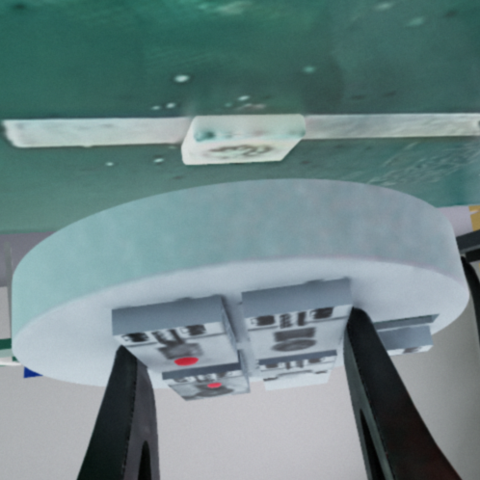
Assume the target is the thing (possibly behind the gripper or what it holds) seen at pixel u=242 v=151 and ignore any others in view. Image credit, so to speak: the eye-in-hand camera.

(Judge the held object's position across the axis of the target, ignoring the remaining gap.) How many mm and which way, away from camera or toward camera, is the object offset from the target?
8 mm toward the camera.
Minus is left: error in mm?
-5 mm
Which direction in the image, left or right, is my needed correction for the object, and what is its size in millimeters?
Right, 5 mm
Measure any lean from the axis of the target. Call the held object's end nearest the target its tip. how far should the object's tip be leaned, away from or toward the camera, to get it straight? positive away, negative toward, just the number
-14°
